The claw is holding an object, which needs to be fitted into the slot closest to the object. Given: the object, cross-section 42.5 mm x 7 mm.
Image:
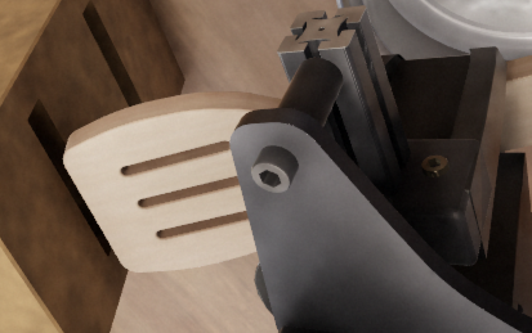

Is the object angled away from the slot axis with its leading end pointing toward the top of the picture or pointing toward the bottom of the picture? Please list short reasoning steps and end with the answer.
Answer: Leading end at [94, 206]
50 mm back along its center line: [313, 153]
If it were straight, that would be at [313, 176]
The difference has a component of 22.5 px toward the top of the picture
At about 4.96 px/mm, that's 22.5 / 4.96 = 4.5 mm
Its rear end leans asin(4.5 / 50) = 5° that way, so its leading end points toward the bottom of the picture
Final answer: down
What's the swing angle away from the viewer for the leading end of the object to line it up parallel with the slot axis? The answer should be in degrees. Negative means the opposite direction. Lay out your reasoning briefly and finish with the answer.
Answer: If it were straight, the object would be seen about 62° from end-on
It's seen about 68° from end-on
Its rear end leans 68 - 62 = 6° away from the viewer, so its leading end points toward the viewer
Final answer: +6
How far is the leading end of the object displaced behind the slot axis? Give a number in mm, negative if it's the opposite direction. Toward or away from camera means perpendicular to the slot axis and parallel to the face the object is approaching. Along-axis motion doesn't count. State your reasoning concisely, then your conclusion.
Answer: Leading end at [94, 206], slot at [74, 180]
Gap along the axis ≈ 5.2 mm
Pushed straight in, it lands at [74, 209]
Its miss has a component of 4.0 px toward the viewer
Scale that way ≈ 2.13 px/mm
Offset = 4.0 / 2.13 = 1.9 mm
Final answer: -1.9
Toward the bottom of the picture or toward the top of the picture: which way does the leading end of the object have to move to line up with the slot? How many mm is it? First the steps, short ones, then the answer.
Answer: Leading end at [94, 206], slot at [74, 180]
Gap along the axis ≈ 5.2 mm
Pushed straight in, it lands at [74, 209]
Its miss has a component of 28.5 px toward the bottom of the picture
Scale that way ≈ 4.38 px/mm
Offset = 28.5 / 4.38 = 6.5 mm
Final answer: up, 6.5 mm
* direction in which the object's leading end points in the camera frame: [-0.91, 0.27, 0.31]
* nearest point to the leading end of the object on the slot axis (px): [94, 177]
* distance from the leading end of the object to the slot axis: 6.8 mm
